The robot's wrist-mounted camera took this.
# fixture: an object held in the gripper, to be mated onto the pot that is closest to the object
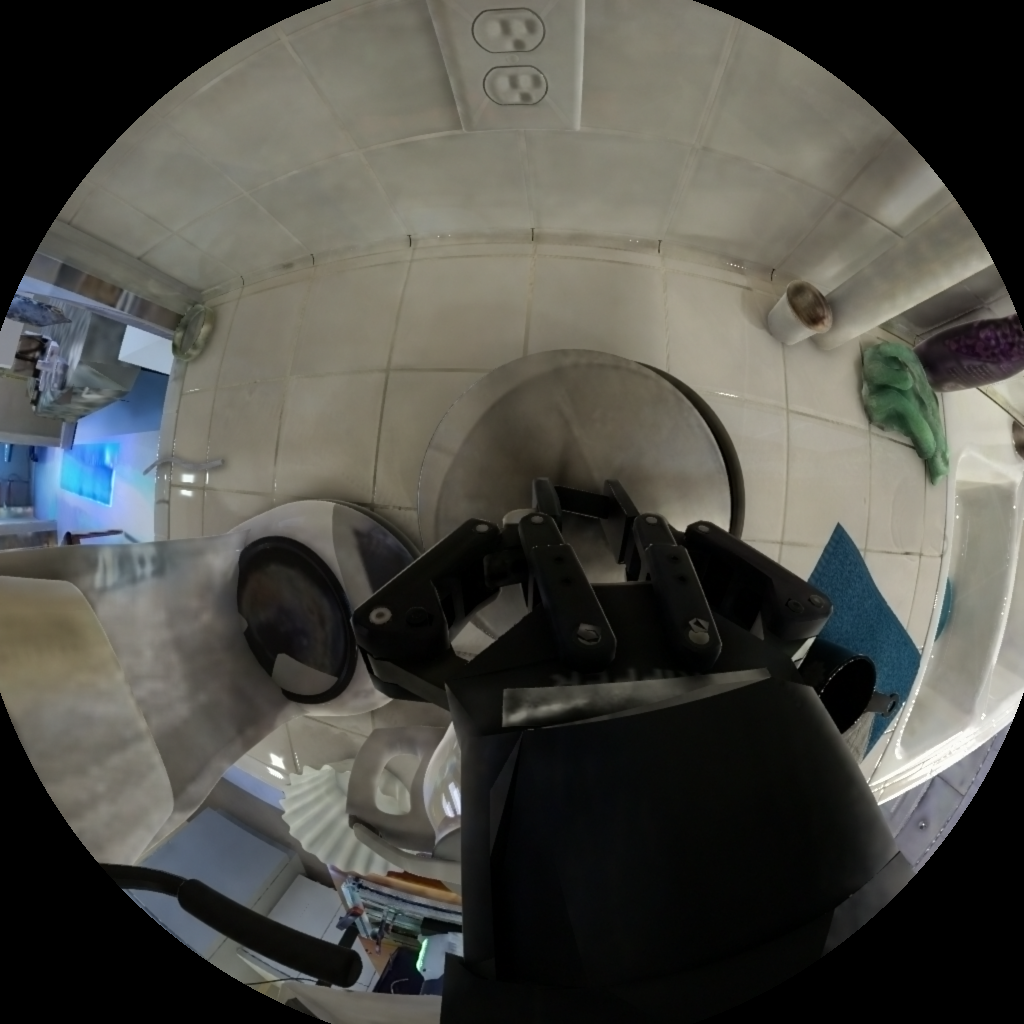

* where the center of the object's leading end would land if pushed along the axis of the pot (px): (575, 504)
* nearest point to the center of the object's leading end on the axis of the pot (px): (617, 503)
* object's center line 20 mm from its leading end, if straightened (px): (579, 505)
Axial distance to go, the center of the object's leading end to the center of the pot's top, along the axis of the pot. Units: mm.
Unclear from nearly end-on: roughly 0 to 17 mm. A look from the side would settle it.
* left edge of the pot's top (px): (461, 503)
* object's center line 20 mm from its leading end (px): (578, 503)
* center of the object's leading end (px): (576, 504)
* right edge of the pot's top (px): (747, 504)
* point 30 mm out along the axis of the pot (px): (622, 503)
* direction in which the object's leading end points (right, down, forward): [0.12, 0.00, 0.99]
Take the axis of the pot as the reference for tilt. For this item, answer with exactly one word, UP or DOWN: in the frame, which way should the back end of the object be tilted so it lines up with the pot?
DOWN
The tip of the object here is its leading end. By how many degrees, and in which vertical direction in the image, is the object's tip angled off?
2° down
